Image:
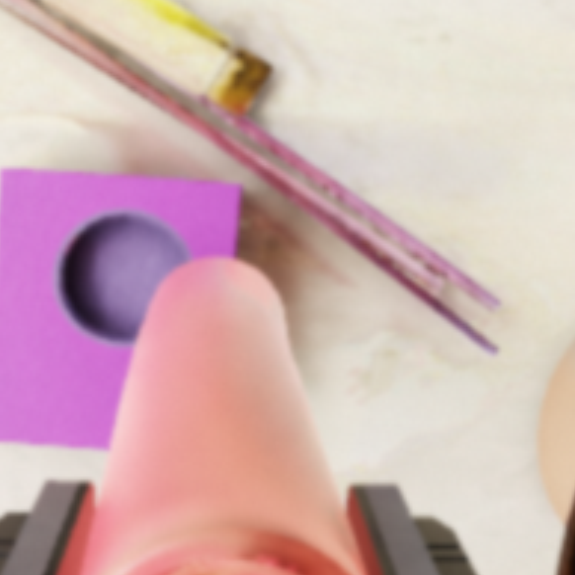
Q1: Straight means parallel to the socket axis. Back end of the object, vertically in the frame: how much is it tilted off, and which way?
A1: 5°, down
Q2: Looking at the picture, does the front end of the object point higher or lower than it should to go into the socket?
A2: higher
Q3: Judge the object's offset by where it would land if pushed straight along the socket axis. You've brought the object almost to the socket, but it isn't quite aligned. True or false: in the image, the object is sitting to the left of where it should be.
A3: False
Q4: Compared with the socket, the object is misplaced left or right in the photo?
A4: Right
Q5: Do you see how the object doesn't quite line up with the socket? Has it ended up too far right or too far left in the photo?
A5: It's ended up too far right.
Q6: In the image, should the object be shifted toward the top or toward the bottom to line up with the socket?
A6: Toward the top
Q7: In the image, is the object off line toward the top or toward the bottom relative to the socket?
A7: Toward the bottom
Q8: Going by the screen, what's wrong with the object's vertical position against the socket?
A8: It's low
